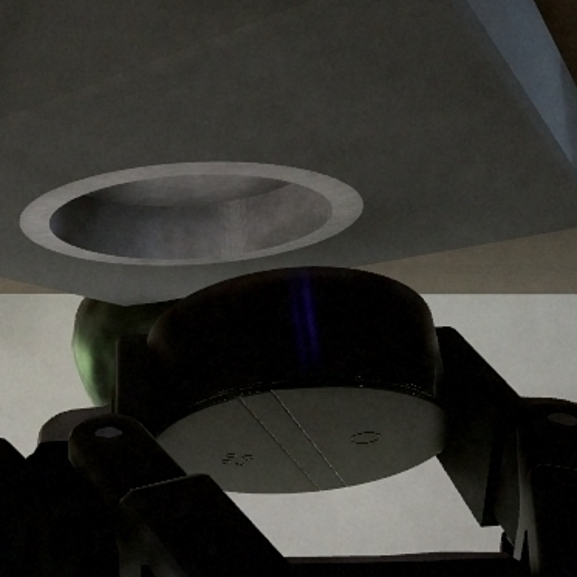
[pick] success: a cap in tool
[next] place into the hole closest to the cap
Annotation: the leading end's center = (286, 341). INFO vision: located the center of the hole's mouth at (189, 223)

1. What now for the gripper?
Tilt the cap's rear end 19 degrees away from the camera, pivoting on its leading end. Shift the cap 18.0 mm left. Then push it straight in.
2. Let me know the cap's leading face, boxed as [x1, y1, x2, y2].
[146, 265, 431, 398]
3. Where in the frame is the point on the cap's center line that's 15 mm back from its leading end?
(295, 412)
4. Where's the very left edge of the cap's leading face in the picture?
(147, 352)
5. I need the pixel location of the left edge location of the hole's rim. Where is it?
(52, 233)
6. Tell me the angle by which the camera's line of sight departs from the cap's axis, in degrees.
63
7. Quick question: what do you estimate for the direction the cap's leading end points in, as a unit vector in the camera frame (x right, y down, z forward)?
[-0.02, -0.86, 0.52]
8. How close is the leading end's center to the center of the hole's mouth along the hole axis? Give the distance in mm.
25.8 mm
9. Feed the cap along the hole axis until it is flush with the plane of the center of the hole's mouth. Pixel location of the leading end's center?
(277, 216)
